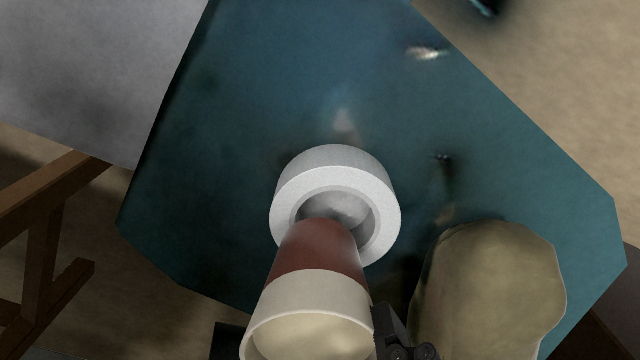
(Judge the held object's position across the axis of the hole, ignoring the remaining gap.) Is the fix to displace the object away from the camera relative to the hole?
No
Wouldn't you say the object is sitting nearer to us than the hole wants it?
No
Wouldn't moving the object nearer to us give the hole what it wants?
Yes
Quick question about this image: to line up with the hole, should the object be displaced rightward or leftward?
It should be displaced rightward.
